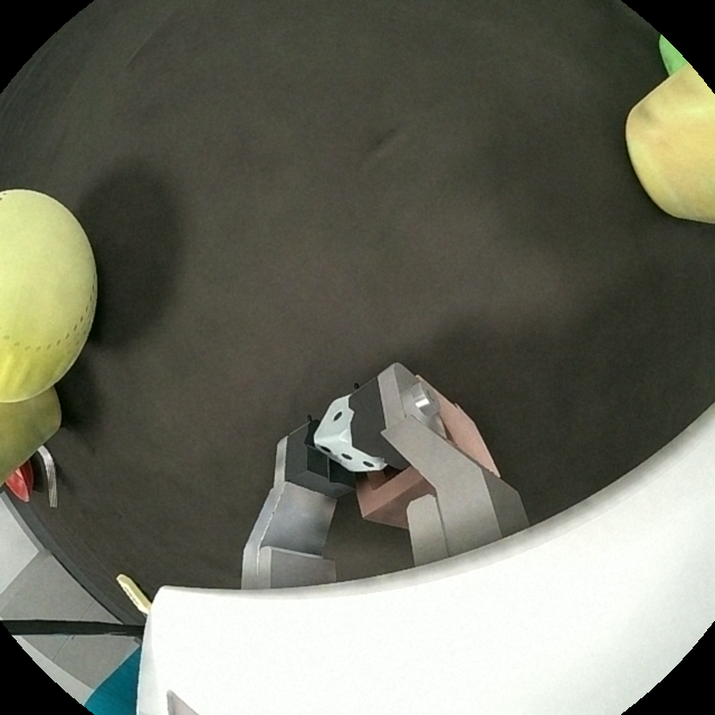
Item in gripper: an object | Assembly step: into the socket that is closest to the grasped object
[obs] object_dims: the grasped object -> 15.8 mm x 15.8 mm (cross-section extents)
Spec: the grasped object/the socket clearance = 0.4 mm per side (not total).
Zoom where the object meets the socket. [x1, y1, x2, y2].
[300, 410, 420, 530]
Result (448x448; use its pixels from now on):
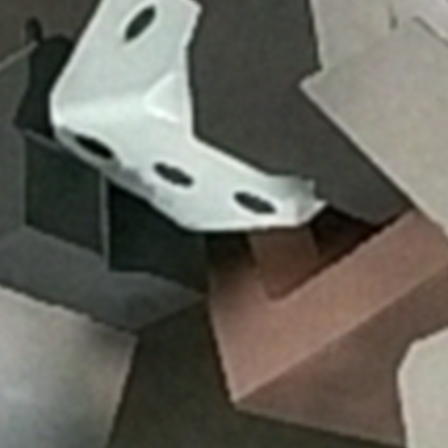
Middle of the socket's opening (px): (321, 167)
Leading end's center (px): (286, 144)
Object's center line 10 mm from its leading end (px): (195, 69)
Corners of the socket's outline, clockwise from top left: (222, 146), (368, 30), (438, 190), (269, 307)
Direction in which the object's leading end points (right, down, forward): [0.67, 0.66, 0.32]
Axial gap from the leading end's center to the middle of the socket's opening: 5 mm
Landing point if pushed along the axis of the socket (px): (327, 164)
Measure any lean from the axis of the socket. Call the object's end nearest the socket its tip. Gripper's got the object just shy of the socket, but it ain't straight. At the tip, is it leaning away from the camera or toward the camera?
Toward
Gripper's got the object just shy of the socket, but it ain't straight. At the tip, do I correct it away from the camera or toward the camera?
Away
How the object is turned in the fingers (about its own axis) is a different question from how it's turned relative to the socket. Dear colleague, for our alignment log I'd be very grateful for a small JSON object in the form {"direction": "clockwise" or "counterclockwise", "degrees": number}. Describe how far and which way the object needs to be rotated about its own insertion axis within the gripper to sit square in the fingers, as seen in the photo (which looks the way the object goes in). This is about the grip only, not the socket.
{"direction": "counterclockwise", "degrees": 22.7}
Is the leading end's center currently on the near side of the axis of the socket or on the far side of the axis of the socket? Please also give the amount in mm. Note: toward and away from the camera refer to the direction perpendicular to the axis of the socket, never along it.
0 mm
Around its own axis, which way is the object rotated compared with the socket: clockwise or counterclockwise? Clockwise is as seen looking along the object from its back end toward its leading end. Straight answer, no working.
Clockwise
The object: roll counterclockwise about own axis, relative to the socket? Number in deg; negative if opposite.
-33.4
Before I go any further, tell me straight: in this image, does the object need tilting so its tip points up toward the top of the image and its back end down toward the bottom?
Yes
